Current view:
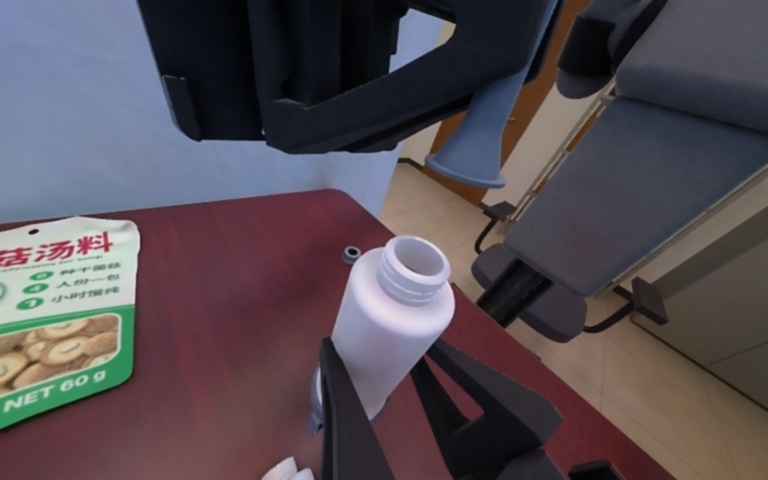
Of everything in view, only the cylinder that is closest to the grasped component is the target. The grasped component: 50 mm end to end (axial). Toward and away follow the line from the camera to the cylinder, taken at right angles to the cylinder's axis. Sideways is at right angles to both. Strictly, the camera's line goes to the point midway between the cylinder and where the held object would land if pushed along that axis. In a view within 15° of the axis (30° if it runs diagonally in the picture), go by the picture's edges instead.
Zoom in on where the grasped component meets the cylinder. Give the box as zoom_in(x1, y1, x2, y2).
zoom_in(340, 0, 640, 300)
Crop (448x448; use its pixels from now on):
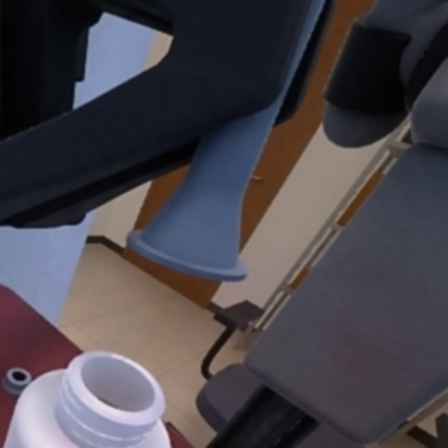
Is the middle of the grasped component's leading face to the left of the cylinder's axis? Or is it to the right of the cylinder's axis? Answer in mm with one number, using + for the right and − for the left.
+0.1
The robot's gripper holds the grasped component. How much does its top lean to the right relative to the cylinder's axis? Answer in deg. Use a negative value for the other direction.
-5
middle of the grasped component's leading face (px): (184, 255)
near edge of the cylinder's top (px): (102, 412)
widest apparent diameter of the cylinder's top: 106 px
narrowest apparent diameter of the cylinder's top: 61 px
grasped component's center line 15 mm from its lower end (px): (222, 165)
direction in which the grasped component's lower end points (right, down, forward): [-0.21, 0.80, 0.56]
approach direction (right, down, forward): [-0.29, 0.76, 0.58]
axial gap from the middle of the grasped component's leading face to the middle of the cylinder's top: 32.1 mm
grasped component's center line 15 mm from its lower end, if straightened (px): (230, 167)
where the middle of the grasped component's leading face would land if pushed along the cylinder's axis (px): (119, 380)
